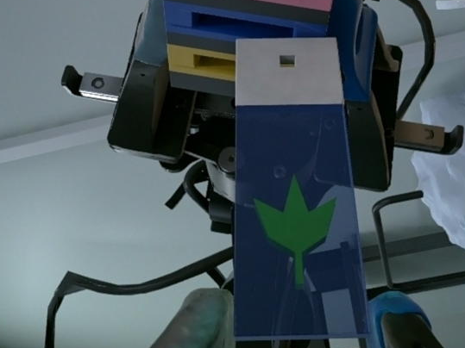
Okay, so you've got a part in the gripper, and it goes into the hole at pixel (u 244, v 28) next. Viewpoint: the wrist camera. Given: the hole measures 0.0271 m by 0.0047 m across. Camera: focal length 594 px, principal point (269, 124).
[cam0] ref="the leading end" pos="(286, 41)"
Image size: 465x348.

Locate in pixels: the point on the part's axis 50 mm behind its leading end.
(295, 213)

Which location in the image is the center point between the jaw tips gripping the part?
(302, 270)

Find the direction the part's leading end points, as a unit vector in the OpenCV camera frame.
[-0.02, -0.82, 0.58]

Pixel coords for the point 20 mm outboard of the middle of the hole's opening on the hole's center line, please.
(228, 81)

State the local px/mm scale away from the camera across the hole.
2.7

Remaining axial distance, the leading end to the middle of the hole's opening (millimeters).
4.3 mm

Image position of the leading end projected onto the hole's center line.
(240, 39)

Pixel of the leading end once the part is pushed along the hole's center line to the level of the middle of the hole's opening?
(288, 30)

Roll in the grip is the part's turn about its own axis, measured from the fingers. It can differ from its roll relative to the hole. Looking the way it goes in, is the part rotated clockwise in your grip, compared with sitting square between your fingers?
Yes

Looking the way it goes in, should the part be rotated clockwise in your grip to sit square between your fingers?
No

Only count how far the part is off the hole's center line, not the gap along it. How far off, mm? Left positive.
-11.7 mm

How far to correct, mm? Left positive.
11.7 mm

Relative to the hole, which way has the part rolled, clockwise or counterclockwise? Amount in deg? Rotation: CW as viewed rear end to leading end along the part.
Counterclockwise, 3.6°

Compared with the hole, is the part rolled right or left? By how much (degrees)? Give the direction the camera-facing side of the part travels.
Left, 3.6°

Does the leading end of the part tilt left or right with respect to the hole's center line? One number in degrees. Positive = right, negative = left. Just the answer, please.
-11.1

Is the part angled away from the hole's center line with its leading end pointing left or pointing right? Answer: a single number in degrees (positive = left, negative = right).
+11.1

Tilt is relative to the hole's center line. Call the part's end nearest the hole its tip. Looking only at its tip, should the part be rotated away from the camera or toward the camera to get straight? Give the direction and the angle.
Away from the camera, 1.7°

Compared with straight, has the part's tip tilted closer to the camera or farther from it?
Closer to the camera.

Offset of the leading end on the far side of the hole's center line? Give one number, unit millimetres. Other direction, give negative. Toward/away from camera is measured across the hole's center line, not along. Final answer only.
-3.1

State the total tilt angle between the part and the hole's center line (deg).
11.2°
